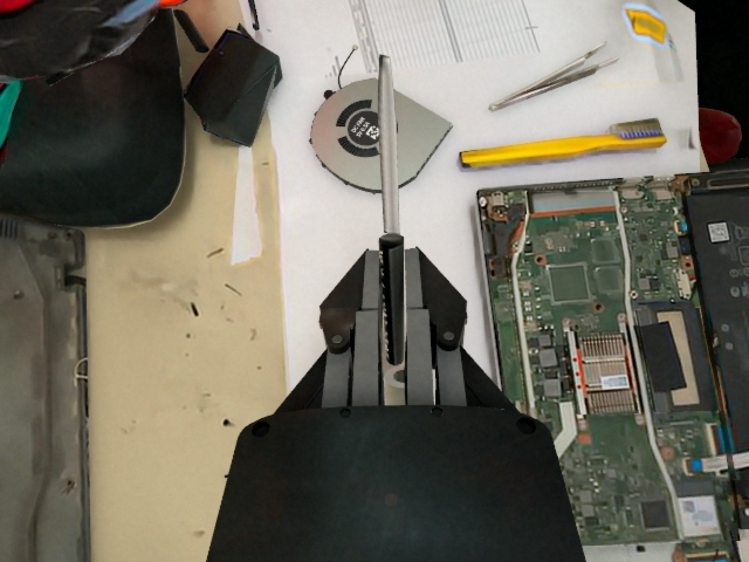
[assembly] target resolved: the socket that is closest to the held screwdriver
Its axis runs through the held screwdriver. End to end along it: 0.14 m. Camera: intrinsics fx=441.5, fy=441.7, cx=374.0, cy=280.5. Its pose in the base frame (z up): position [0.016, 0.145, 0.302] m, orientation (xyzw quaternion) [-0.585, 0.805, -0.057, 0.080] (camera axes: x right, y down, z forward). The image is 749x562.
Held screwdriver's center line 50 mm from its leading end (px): (391, 278)
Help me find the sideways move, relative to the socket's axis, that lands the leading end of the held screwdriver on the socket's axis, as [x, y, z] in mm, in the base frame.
[0.3, -4.2, -2.2]
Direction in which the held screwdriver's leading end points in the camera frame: [0.05, 0.82, 0.58]
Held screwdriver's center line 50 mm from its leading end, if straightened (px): (391, 267)
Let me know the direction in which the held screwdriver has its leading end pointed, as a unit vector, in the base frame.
[-0.66, 0.20, -0.72]
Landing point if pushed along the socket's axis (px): (395, 379)
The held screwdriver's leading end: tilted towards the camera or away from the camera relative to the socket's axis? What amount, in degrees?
Away, 12 deg
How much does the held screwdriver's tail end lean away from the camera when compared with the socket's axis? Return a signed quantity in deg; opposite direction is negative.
-12
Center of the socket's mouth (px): (403, 376)
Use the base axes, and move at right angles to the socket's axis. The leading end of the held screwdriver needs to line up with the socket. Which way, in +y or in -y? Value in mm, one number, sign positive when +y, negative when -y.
-4.2
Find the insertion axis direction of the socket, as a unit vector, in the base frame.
[-0.79, 0.24, -0.56]
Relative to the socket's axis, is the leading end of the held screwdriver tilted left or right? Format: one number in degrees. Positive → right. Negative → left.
0
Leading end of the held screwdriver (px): (394, 357)
